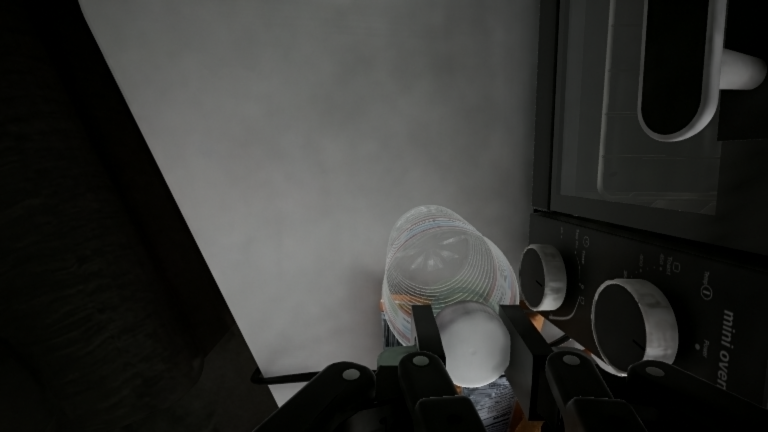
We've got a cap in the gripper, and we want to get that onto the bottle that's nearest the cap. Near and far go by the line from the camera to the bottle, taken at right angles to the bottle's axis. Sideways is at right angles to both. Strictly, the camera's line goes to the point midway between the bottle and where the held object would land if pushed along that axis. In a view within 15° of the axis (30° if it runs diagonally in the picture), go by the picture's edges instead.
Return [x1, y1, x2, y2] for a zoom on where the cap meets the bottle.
[410, 250, 550, 390]
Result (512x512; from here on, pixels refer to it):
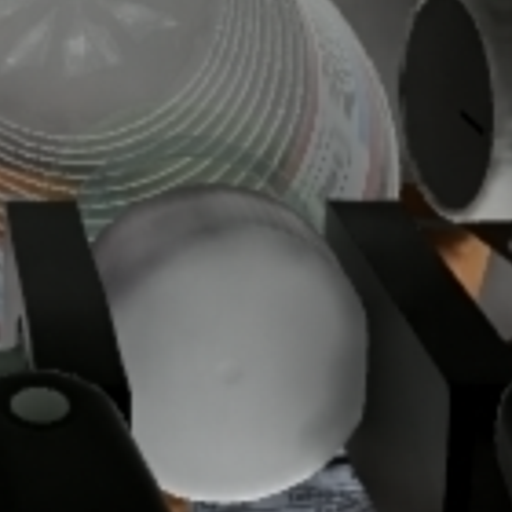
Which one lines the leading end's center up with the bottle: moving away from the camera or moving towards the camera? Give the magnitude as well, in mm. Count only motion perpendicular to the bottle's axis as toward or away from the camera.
Away, 0.1 mm
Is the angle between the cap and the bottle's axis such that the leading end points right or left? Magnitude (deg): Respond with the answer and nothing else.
Left, 1°
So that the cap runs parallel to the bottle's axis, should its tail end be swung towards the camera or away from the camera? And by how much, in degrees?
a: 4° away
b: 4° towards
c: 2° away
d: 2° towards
b
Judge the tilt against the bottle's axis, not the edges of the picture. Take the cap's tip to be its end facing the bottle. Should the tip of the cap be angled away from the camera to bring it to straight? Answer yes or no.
yes
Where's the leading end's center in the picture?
(206, 317)
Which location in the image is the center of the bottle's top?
(187, 269)
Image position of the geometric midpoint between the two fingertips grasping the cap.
(195, 283)
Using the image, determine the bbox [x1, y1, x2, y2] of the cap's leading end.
[64, 183, 346, 448]
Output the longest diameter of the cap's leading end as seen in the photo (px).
284 px
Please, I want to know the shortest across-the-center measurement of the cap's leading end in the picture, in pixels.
261 px
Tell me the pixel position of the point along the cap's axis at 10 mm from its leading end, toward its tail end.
(228, 366)
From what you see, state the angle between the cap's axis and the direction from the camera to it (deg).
28°
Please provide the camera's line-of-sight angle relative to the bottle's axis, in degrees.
22°
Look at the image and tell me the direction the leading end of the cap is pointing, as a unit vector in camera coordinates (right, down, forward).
[-0.02, -0.18, 0.98]
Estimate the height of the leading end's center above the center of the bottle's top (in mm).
13.1 mm
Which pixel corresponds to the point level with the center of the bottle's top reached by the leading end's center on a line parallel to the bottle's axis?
(186, 269)
